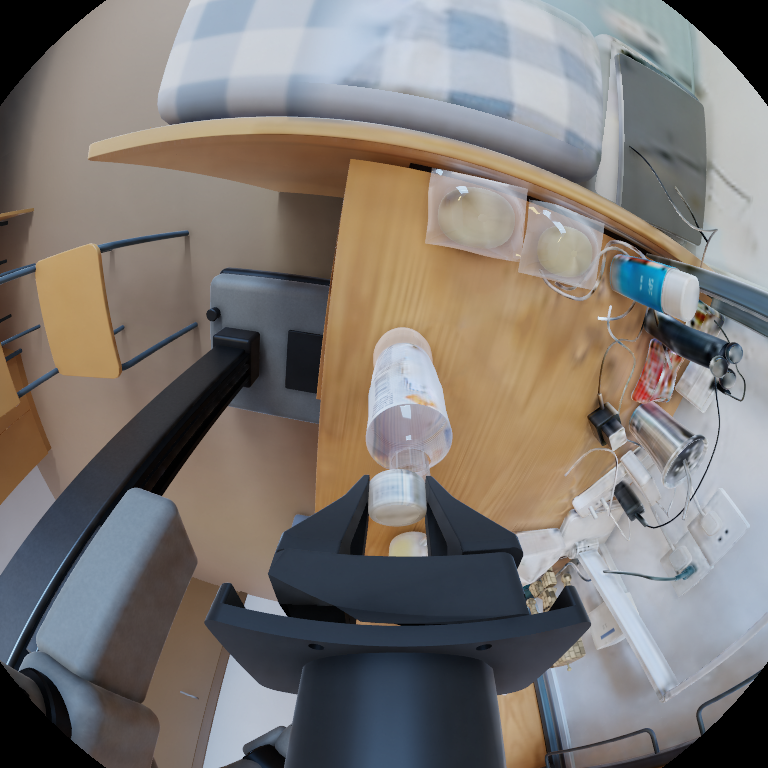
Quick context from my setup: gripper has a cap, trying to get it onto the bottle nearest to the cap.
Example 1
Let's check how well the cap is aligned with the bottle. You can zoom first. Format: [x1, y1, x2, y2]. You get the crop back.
[320, 380, 450, 510]
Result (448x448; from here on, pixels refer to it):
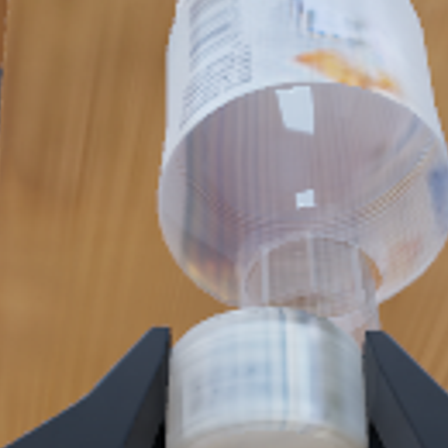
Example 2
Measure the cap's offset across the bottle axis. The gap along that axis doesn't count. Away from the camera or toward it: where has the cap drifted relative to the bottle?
Toward it
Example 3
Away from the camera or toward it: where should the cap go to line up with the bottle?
Away from it
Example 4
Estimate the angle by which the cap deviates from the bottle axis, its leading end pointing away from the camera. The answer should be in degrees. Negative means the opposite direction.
-12.1
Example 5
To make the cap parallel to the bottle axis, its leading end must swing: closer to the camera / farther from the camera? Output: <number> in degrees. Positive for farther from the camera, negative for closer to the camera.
12.1
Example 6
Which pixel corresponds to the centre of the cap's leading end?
[264, 355]
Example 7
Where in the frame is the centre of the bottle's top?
[310, 339]
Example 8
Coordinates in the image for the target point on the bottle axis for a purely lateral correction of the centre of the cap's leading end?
[315, 409]
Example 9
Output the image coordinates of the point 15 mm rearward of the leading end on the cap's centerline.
[267, 440]
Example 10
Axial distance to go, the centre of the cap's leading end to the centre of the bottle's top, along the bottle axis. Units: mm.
16 mm
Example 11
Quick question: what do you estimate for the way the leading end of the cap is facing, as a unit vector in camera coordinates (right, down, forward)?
[0.00, -0.63, 0.77]
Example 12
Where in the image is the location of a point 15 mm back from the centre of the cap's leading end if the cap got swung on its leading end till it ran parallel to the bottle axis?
[265, 428]
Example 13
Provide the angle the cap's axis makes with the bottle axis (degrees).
12.1°
